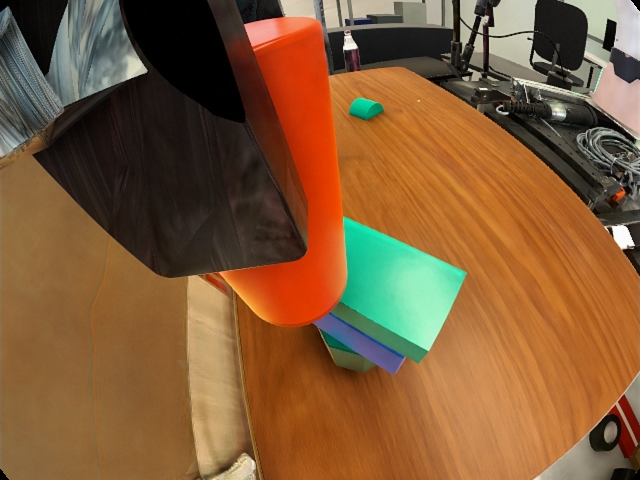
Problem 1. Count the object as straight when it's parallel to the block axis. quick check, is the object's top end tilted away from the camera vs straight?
no
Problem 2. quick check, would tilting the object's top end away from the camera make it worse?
no
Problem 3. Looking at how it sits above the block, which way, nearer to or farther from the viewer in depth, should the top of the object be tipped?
Away from the viewer
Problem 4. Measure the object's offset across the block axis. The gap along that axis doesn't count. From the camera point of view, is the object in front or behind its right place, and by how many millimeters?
In front, 4 mm
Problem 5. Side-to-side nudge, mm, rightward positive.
20 mm
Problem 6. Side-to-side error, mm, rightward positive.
-20 mm
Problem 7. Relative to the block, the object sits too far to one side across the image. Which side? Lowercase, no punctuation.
left
